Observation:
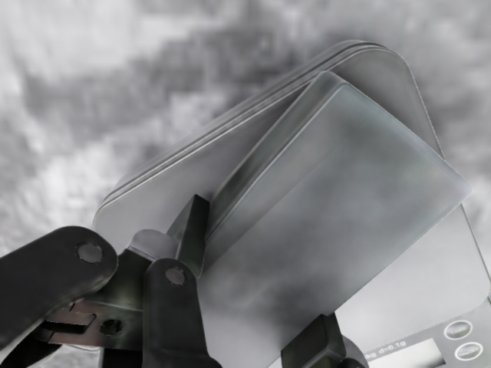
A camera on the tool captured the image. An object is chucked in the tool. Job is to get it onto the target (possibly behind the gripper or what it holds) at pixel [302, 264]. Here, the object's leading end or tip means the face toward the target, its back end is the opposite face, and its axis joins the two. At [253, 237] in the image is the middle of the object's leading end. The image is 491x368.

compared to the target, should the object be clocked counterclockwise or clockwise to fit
clockwise

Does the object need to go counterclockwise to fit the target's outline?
No

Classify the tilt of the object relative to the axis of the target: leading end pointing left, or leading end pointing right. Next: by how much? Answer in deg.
0°

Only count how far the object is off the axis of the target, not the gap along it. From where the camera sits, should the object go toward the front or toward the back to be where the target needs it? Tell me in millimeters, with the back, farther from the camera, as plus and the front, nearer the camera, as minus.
+17.5 mm

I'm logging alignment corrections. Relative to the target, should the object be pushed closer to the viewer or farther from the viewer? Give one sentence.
It should be pushed farther from the viewer.

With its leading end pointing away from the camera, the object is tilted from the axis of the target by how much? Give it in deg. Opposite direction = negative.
0

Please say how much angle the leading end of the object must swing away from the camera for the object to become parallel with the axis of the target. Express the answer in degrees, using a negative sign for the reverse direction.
0

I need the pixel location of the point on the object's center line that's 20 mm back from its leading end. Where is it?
[255, 272]

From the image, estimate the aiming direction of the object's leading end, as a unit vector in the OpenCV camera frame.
[-0.01, -0.43, 0.90]

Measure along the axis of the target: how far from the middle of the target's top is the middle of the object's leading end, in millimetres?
1.4 mm

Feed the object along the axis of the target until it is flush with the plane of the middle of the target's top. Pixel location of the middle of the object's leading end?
[253, 235]

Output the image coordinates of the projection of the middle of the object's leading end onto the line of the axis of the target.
[303, 266]
